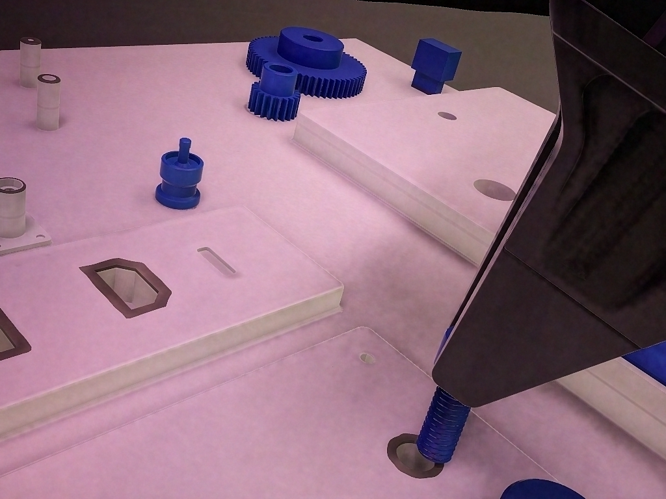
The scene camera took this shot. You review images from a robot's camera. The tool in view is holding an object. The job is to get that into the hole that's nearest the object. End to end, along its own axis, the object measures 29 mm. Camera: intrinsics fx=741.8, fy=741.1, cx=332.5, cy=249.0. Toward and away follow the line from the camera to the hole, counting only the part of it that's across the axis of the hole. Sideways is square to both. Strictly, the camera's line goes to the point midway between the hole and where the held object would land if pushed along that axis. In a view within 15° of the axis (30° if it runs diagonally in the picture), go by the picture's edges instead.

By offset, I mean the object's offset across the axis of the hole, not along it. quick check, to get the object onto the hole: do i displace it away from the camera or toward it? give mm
toward the camera, 3 mm

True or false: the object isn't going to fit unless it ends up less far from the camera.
True

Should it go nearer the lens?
Yes

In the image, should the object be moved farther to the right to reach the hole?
No

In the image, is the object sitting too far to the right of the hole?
Yes

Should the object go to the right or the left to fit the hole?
It should go to the left.

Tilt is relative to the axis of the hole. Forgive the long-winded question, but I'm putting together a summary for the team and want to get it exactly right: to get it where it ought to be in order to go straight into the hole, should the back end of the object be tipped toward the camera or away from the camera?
Toward

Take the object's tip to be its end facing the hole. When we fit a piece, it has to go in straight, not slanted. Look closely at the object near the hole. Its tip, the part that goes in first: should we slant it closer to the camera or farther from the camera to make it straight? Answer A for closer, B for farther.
B
